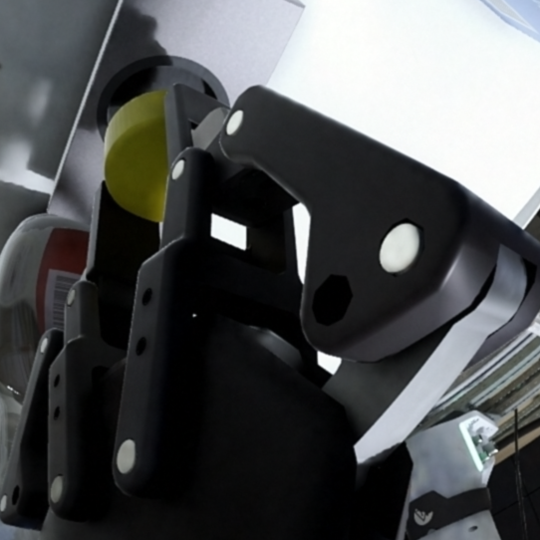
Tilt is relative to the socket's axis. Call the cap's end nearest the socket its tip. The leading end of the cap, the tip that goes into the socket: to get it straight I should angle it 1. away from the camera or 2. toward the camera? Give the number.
1

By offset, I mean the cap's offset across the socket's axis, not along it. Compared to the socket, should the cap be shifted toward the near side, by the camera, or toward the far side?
Toward the far side, 6.5 mm.

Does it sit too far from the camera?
No.

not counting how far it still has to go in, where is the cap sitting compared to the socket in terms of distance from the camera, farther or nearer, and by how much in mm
nearer, 6.5 mm
